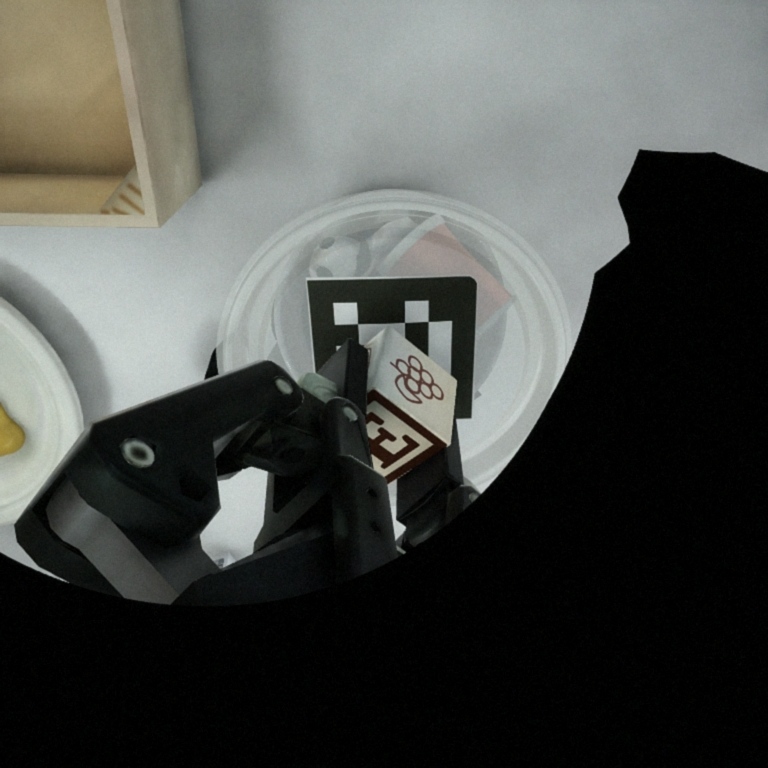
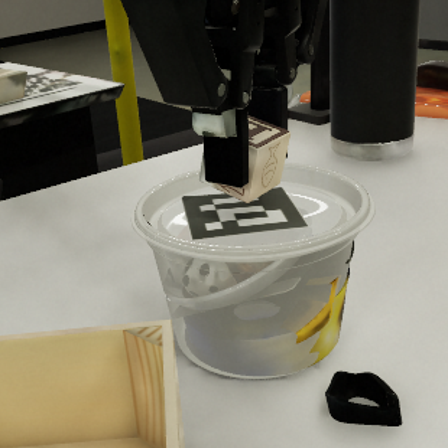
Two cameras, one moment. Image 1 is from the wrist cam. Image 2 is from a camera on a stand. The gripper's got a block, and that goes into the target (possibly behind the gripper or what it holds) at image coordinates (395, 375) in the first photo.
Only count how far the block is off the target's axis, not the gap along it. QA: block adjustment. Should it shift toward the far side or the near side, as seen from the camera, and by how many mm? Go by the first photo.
Far side, 4.5 mm
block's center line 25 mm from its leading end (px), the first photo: [381, 430]
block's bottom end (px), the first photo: [392, 376]
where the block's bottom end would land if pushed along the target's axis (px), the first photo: [392, 363]

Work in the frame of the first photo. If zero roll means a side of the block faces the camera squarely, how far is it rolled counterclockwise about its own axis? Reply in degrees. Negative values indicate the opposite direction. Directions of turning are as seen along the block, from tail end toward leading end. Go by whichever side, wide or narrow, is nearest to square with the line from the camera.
-32
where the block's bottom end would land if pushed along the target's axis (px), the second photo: [240, 200]
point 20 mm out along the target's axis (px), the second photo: [247, 160]
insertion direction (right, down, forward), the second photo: [0.11, 0.91, 0.39]
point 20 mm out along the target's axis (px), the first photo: [396, 406]
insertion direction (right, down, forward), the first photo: [-0.01, -0.50, 0.87]

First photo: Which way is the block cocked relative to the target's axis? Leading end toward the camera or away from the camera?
toward

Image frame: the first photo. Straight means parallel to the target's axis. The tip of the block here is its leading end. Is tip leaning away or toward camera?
toward
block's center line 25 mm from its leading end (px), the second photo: [247, 137]
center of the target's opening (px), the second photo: [249, 198]
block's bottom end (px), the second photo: [239, 183]

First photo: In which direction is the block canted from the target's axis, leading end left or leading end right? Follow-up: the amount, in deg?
right, 10°

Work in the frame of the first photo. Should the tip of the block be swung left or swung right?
It should be swung left.

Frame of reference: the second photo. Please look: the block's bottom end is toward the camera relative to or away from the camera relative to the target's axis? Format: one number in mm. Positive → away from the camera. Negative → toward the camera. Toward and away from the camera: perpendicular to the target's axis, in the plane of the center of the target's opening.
-1.5
